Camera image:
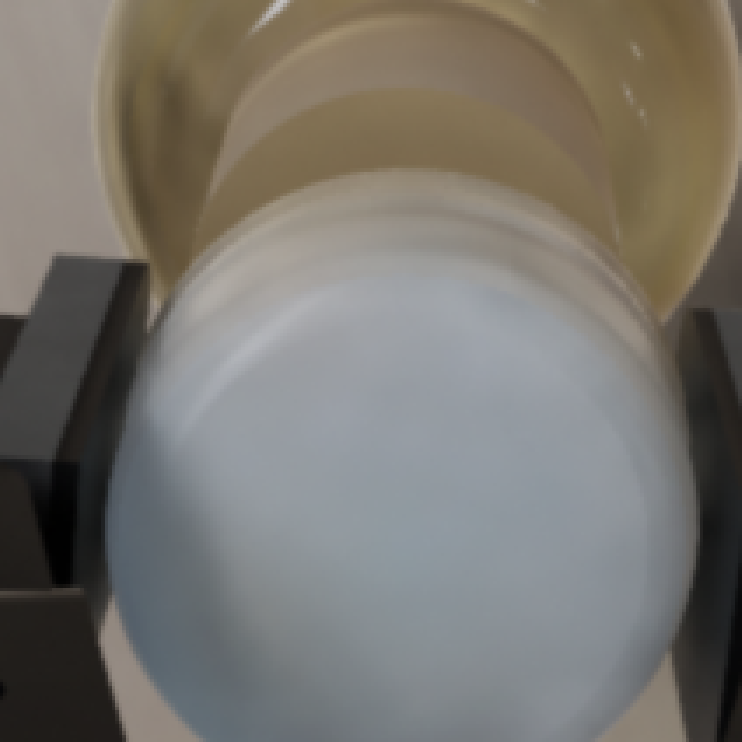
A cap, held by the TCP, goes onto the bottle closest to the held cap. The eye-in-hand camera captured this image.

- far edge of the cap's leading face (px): [389, 699]
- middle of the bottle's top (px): [407, 294]
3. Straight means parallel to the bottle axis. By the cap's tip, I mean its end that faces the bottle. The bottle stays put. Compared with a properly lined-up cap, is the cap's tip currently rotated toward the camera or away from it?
The tip is rotated 5.2° away from the camera.
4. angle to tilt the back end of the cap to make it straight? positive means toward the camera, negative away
-5.2°
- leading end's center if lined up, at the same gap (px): [399, 398]
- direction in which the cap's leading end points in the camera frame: [-0.05, -0.17, 0.98]
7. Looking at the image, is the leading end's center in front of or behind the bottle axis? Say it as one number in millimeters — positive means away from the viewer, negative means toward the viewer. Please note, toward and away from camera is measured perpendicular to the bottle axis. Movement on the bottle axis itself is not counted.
3.2
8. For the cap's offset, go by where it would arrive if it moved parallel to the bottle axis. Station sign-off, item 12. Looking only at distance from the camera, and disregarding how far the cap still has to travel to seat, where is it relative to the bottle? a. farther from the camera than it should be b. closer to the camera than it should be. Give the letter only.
a
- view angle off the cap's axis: 20.5°
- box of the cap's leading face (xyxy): [127, 168, 684, 698]
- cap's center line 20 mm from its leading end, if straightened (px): [399, 571]
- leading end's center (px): [407, 438]
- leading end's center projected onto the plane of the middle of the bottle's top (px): [414, 331]
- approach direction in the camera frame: [-0.04, -0.26, 0.96]
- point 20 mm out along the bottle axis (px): [399, 401]
